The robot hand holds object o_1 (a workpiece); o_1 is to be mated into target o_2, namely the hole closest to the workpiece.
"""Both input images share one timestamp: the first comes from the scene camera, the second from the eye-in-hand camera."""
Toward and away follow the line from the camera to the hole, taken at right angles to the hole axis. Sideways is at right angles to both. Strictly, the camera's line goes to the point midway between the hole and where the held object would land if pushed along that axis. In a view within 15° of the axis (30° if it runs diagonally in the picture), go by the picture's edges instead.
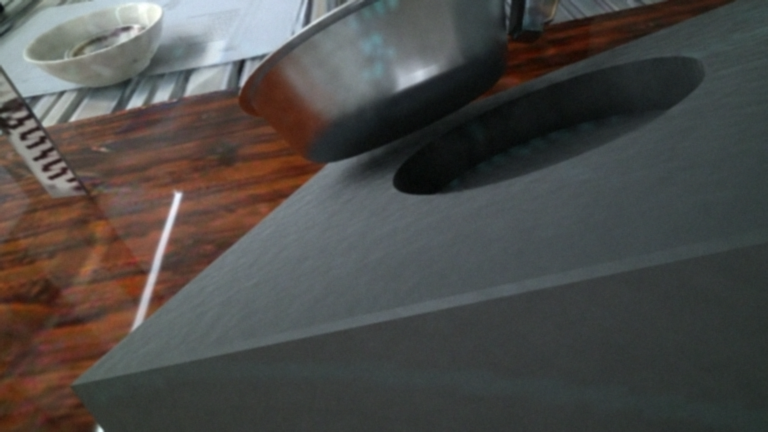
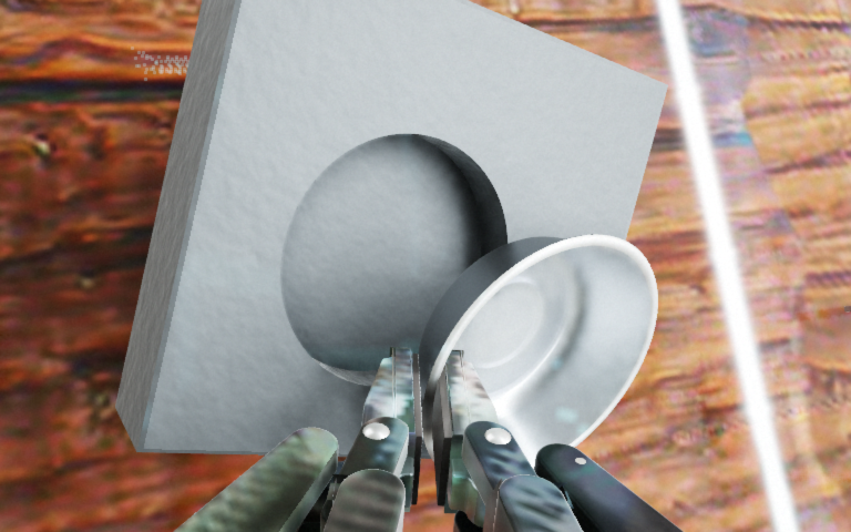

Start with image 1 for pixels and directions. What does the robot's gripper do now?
Tilt the workpiece's tail end 2° right and 15° towards the camera, pivoting on its leading end. Move the workpiece 27.4 mm right and 18.8 mm towards the camera. Then slide it straight in.
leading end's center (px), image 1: (408, 124)
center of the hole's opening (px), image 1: (531, 121)
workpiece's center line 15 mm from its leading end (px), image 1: (385, 72)
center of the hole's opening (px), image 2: (403, 263)
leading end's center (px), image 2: (500, 325)
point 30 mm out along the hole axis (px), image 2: (465, 290)
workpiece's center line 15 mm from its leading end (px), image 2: (533, 354)
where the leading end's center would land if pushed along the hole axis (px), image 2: (485, 318)
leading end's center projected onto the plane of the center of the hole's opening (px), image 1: (420, 150)

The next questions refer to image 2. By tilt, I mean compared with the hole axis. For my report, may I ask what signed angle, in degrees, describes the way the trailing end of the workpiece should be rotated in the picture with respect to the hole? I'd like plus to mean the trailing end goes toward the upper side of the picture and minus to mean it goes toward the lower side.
+13°
